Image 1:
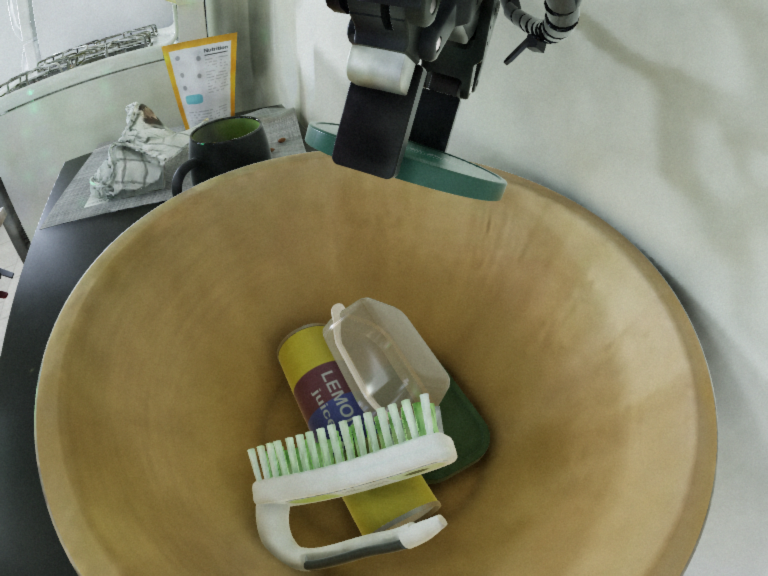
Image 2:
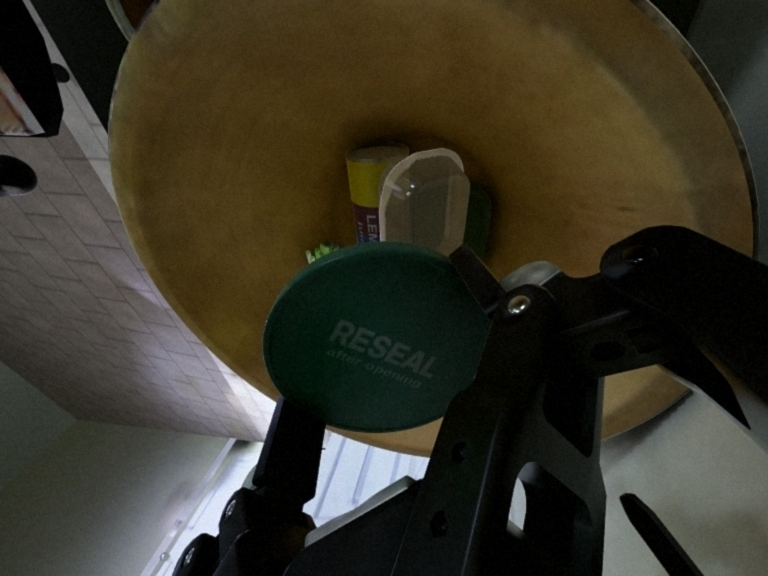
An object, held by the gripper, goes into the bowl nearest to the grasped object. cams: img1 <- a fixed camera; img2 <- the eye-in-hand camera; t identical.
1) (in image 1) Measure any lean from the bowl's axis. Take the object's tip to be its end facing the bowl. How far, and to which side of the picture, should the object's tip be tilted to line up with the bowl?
11.3° to the right

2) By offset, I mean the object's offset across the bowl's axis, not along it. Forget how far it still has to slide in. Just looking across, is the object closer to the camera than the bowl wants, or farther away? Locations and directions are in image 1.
farther away

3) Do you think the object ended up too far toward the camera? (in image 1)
No

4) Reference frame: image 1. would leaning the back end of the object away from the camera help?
no
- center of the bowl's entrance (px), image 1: (391, 296)
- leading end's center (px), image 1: (404, 163)
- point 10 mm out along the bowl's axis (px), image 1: (392, 278)
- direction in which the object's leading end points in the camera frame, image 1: [-0.27, 0.86, 0.43]
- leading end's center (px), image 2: (382, 346)
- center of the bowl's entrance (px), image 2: (371, 320)
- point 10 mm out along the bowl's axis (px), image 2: (366, 332)
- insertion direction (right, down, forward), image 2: [0.26, -0.61, 0.75]
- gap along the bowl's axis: 43 mm
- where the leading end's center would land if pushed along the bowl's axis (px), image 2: (405, 281)
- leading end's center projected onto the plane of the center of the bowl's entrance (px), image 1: (397, 243)

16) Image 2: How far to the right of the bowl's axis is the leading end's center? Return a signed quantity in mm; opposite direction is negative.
9

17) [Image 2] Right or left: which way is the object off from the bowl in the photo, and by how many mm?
Right, 9 mm
